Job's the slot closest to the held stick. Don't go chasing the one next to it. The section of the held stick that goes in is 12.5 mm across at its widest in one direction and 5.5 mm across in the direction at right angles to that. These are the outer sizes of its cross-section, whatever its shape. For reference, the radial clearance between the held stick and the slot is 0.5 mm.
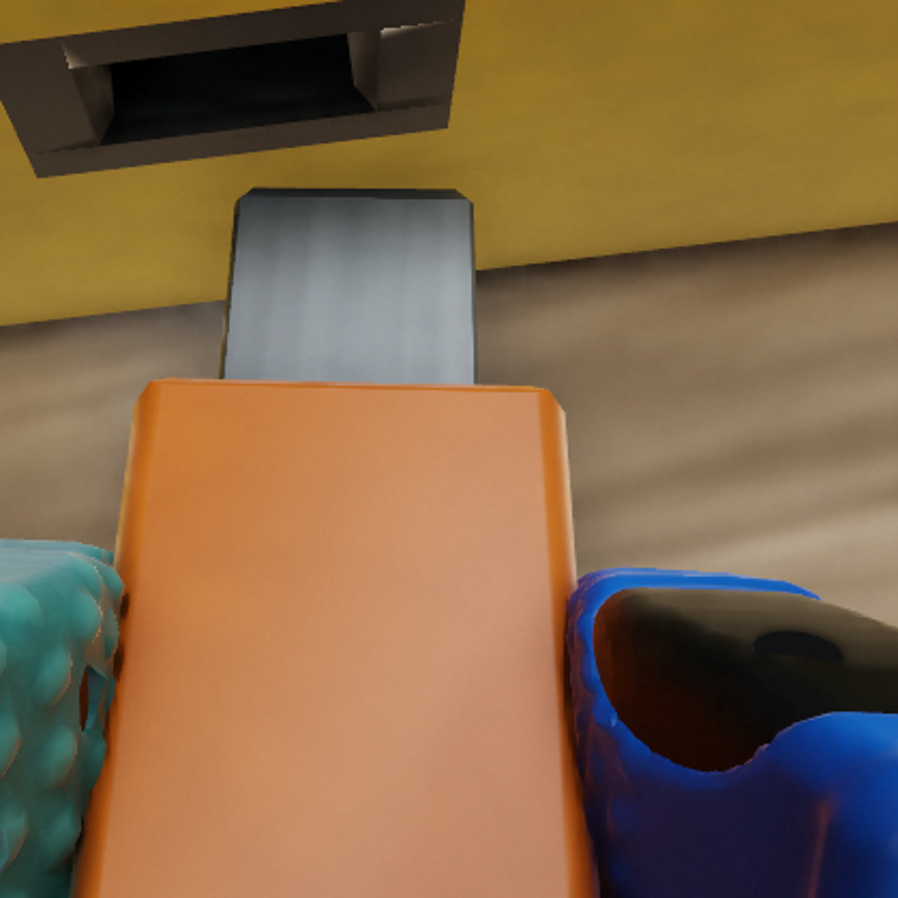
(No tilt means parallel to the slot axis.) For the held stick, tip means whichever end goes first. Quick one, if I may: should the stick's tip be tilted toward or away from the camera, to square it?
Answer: Toward
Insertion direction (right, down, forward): [-0.09, -0.95, 0.30]
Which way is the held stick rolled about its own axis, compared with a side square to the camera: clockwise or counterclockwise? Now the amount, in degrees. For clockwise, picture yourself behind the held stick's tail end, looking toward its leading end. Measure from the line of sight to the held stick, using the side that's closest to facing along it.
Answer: Counterclockwise, 1°
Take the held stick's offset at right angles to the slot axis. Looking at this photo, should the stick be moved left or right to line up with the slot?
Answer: It should be moved left.
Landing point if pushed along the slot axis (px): (340, 115)
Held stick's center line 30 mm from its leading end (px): (337, 731)
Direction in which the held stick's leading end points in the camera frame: [0.08, -0.81, 0.58]
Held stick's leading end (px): (353, 212)
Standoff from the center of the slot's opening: 5.9 mm
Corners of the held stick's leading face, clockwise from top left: (236, 176), (473, 178), (465, 247), (242, 244)
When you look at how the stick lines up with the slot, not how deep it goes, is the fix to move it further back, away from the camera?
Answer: No
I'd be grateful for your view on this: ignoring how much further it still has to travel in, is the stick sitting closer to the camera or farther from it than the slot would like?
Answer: farther
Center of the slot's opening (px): (230, 90)
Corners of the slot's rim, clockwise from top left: (83, 71), (369, 35), (367, 108), (106, 140)
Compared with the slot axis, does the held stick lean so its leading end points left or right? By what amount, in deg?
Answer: Right, 8°
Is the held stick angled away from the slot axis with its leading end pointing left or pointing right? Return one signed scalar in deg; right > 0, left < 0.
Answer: 8
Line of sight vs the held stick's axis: 47°
